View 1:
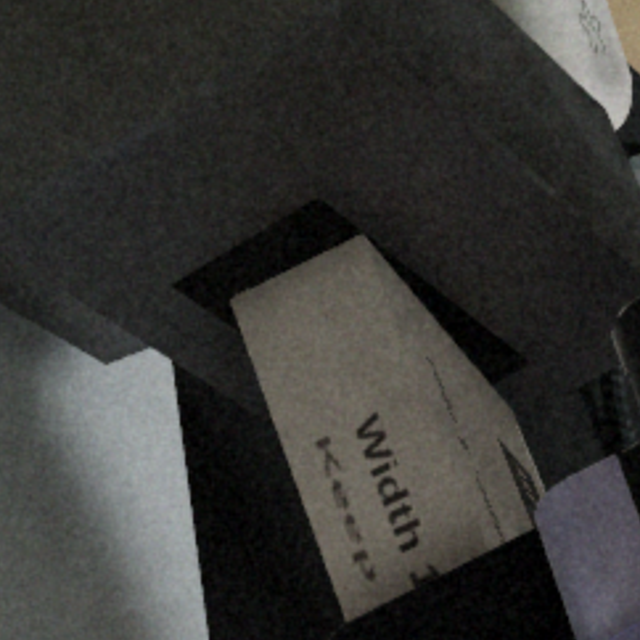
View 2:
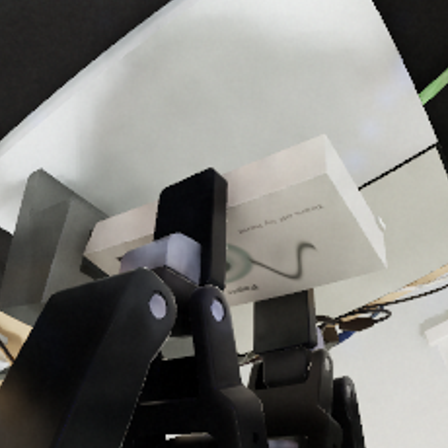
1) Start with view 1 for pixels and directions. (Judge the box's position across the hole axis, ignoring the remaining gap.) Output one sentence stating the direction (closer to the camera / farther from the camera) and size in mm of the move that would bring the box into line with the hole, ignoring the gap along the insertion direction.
Move it 3 mm closer to the camera.

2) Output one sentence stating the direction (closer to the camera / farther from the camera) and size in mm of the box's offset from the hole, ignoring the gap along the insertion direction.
The box is 3 mm farther from the camera.

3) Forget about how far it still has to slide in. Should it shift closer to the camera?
Yes

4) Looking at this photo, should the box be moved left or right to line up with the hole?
It should be moved left.

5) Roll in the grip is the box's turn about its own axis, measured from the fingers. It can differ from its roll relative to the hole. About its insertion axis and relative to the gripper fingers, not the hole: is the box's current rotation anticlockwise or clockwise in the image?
clockwise

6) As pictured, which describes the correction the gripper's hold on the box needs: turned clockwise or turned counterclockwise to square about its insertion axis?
It needs to be turned counterclockwise.

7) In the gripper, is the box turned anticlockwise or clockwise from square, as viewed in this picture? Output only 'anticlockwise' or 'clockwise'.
clockwise

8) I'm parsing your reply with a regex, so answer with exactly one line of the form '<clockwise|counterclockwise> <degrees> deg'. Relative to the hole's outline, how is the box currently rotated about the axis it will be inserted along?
clockwise 7 deg

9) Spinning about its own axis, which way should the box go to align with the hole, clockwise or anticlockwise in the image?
It should go anticlockwise.
